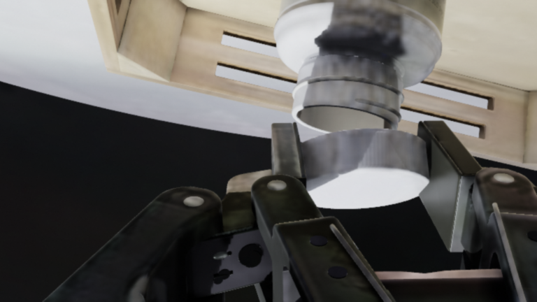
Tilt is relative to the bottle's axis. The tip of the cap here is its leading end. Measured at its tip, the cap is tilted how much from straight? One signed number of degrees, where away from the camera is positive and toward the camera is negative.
+7°
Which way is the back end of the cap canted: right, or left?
It's canted right.
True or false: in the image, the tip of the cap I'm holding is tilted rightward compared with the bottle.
False
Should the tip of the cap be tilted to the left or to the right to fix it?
The tip should be tilted to the right.
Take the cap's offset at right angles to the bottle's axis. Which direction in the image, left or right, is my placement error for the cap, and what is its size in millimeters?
Right, 6 mm
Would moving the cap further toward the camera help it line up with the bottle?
No
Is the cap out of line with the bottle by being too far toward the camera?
Yes
